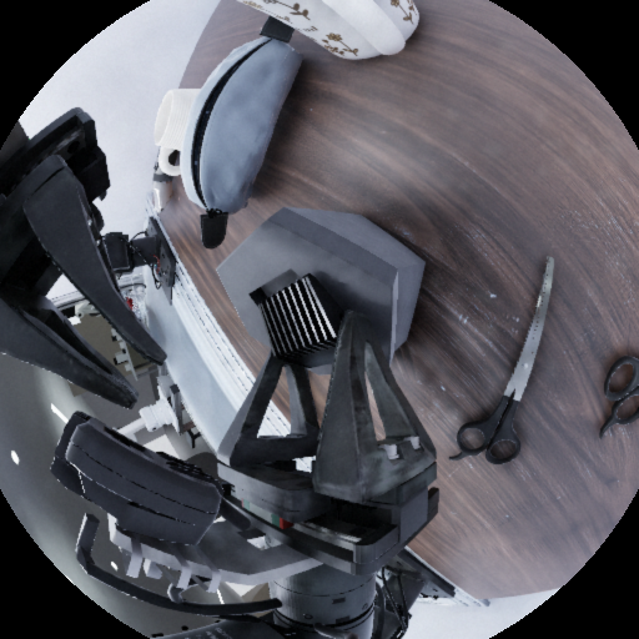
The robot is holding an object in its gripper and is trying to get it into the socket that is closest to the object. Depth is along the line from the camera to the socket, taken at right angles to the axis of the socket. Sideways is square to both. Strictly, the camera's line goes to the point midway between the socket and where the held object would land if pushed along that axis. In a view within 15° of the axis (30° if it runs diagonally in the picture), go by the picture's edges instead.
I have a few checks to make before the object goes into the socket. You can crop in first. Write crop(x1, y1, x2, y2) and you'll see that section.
crop(180, 210, 420, 450)
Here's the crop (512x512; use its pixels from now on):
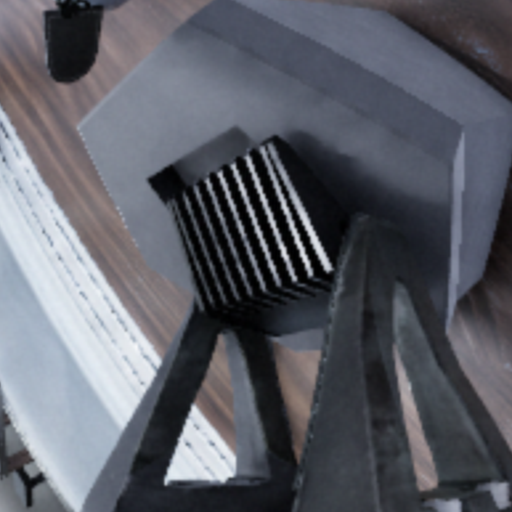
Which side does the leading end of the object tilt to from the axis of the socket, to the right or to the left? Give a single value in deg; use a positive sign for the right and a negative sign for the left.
0
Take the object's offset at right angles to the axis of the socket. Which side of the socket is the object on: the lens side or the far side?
the lens side
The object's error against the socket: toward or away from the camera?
Toward
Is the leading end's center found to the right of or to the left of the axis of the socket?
Right
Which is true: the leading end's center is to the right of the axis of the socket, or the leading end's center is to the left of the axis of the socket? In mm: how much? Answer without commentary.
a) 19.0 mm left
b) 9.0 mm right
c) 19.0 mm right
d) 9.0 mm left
b
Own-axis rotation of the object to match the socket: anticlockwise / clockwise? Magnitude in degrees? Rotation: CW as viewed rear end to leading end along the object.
Clockwise, 1°
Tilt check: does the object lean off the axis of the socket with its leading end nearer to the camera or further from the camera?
Further
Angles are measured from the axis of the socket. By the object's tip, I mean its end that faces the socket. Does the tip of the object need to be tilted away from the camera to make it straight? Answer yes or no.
no
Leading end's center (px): (286, 241)
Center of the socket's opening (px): (253, 231)
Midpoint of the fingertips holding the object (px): (292, 262)
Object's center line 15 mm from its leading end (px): (263, 282)
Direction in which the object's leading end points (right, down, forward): [0.36, -0.64, 0.68]
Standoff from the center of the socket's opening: 5.0 mm
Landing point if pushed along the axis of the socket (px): (294, 228)
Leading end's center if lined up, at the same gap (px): (245, 243)
